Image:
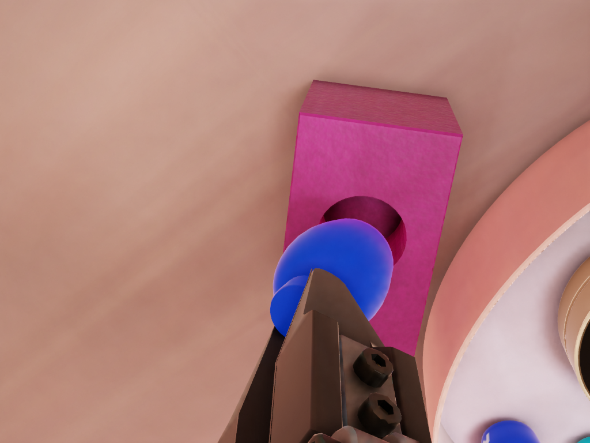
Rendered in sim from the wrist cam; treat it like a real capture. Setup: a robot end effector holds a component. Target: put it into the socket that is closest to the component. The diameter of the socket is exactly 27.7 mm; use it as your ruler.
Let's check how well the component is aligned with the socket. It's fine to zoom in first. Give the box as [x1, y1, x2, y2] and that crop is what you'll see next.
[230, 100, 480, 350]
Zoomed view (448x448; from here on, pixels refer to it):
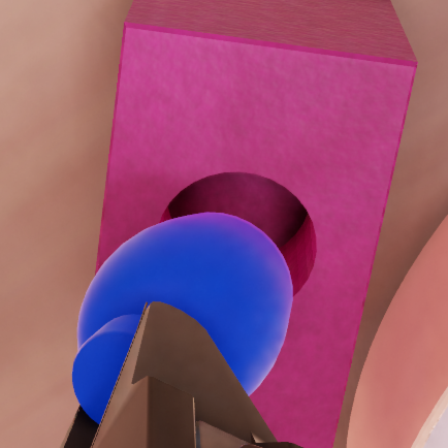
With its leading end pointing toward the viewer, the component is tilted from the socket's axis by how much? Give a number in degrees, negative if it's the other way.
-8
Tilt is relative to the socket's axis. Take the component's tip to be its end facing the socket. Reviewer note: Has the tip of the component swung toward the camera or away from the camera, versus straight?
The tip has swung 8° away from the camera.
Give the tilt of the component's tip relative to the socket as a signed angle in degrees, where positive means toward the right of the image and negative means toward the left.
+15°
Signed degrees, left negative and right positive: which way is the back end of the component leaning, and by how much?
-15°
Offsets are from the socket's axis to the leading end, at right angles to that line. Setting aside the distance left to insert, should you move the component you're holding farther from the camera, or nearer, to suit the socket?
Farther
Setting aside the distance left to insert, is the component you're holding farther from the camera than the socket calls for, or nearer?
Nearer
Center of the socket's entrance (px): (235, 246)
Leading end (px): (219, 285)
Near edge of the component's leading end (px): (226, 210)
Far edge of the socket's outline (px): (230, 317)
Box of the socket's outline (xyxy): [155, 171, 316, 317]
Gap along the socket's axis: 27.3 mm
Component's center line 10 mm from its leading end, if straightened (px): (216, 316)
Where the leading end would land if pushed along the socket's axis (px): (224, 214)
